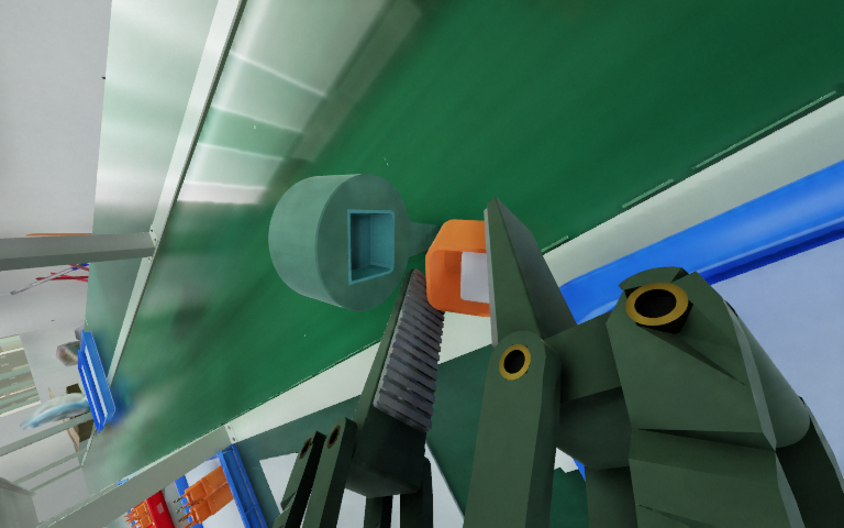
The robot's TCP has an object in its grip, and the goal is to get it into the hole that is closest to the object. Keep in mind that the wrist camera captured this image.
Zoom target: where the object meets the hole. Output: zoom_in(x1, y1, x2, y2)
zoom_in(280, 130, 530, 380)
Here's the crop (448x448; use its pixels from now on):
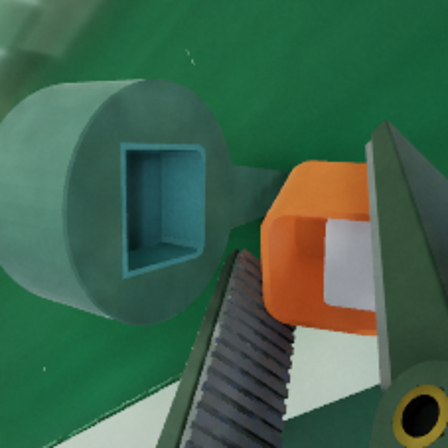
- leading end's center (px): (277, 235)
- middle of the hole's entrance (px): (167, 206)
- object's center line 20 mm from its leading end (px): (353, 242)
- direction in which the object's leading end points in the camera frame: [-0.96, -0.10, 0.27]
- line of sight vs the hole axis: 49°
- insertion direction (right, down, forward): [-0.85, -0.14, 0.51]
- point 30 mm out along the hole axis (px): (252, 217)
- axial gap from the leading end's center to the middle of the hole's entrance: 36.7 mm
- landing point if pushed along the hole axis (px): (173, 219)
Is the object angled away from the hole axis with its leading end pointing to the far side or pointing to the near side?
near side
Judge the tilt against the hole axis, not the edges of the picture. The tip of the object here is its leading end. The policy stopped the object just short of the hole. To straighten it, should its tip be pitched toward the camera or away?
Its tip should be pitched away from the camera.
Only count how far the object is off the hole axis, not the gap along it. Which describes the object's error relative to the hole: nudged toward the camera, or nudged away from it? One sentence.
It's nudged away from the camera.
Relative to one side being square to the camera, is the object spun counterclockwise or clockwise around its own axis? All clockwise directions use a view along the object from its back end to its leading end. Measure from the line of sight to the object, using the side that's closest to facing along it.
counterclockwise
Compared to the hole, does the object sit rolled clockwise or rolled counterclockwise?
counterclockwise
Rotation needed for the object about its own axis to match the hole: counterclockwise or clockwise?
clockwise
